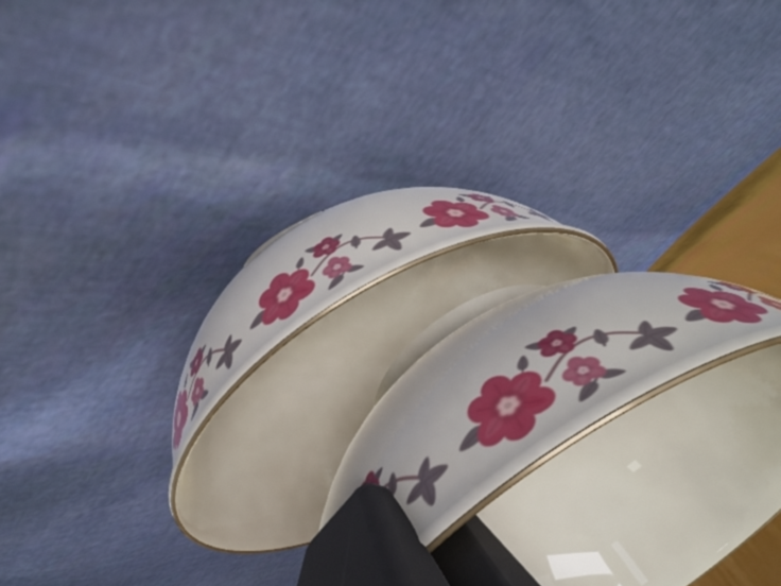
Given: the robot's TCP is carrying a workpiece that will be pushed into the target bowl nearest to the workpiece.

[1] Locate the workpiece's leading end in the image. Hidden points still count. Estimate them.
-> (474,369)
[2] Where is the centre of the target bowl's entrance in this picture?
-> (411,412)
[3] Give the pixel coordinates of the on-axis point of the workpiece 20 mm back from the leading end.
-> (540,461)
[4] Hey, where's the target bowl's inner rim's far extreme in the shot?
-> (459,472)
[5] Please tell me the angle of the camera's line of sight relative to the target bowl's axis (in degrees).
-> 67°
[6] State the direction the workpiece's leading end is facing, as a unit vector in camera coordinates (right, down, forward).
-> [-0.44, -0.67, 0.60]
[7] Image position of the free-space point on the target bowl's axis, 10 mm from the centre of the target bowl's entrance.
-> (438,456)
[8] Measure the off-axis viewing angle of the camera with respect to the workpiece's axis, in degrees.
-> 61°
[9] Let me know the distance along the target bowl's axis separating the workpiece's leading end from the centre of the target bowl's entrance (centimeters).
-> 0.46 cm
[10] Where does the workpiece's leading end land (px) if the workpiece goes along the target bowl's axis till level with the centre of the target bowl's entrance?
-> (460,348)
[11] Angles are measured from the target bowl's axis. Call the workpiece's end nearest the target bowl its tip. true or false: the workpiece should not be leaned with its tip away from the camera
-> true
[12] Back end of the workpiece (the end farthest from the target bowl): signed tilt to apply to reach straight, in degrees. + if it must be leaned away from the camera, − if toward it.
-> 6°
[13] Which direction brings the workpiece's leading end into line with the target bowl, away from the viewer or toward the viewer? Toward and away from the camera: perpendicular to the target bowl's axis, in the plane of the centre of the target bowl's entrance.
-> away
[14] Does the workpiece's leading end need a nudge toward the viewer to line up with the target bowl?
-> no
